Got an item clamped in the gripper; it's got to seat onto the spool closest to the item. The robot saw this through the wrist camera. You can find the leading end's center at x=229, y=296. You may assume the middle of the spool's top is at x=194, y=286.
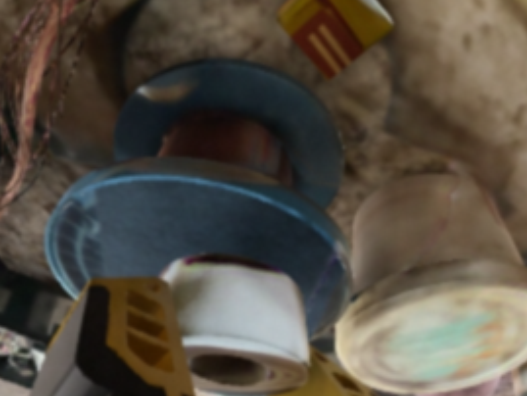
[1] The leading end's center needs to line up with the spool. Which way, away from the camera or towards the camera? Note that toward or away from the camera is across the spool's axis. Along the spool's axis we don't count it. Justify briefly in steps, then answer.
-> Leading end at x=229, y=296, spool at x=194, y=286
Gap along the axis ≈ 14.6 mm
Pushed straight on, it lands at x=234, y=264
Its miss has a component of 29.7 px towards the camera
Scale that way ≈ 1.37 px/mm
Offset = 29.7 / 1.37 = 21.7 mm
So: Away
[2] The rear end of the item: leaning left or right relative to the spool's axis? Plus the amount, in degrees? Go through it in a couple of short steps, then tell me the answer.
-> Leading end at x=229, y=296
20 mm back along its center line: x=221, y=346
If it were straight, that would be at x=222, y=346
The difference has a component of 0.4 px left
At about 2.98 px/mm, that's 0.4 / 2.98 = 0.1 mm
Its rear end leans asin(0.1 / 20) = 0° that way
So: 0 deg
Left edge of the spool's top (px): x=54, y=256
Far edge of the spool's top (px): x=187, y=346
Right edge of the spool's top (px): x=339, y=311
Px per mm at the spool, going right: 2.4
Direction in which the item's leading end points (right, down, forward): [0.11, -0.73, 0.68]
